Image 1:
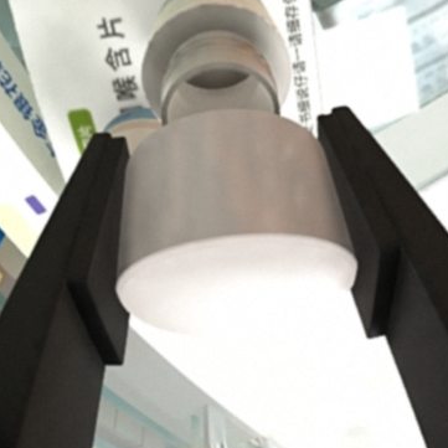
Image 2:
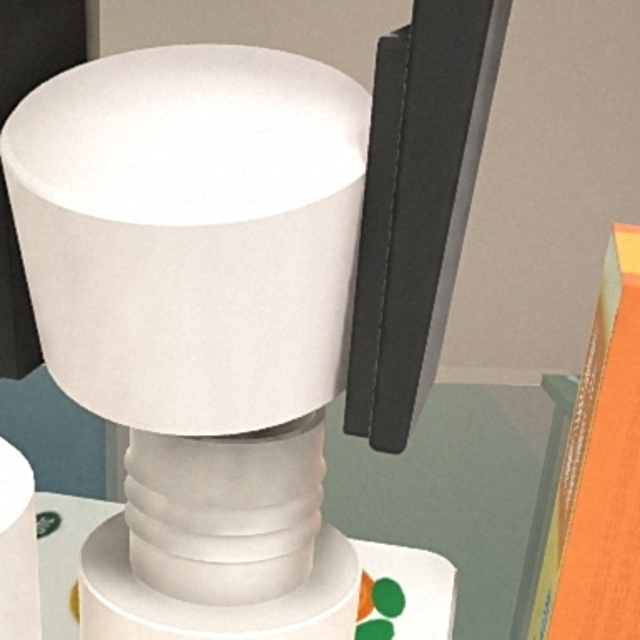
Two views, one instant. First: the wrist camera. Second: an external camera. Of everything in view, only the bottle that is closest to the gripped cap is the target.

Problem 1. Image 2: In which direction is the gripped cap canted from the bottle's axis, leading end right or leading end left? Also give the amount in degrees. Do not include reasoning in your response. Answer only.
5° right
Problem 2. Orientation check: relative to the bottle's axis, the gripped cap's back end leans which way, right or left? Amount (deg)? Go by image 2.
5° left
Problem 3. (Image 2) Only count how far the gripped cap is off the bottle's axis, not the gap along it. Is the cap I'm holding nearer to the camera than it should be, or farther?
It's nearer than it should be.
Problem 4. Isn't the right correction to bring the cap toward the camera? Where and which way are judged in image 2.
No
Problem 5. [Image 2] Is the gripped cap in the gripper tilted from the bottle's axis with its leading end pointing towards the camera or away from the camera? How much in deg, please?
17° away
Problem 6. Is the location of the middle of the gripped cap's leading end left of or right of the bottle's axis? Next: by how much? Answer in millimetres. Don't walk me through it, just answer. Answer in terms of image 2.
3 mm left
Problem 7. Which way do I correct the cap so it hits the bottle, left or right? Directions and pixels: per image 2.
right
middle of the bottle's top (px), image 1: (221, 117)
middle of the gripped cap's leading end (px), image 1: (226, 180)
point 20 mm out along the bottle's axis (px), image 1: (225, 166)
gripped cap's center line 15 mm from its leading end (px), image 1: (233, 243)
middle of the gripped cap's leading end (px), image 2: (211, 329)
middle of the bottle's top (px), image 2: (228, 403)
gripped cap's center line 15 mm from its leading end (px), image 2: (202, 218)
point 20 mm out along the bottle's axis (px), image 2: (235, 253)
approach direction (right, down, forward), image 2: [-0.07, 0.88, 0.47]
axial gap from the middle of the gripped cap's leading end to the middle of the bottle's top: 13 mm
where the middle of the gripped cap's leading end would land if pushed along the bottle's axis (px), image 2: (207, 425)
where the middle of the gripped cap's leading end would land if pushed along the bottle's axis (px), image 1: (223, 149)
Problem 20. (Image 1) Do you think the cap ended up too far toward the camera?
No
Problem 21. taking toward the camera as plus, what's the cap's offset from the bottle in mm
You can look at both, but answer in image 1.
-8 mm
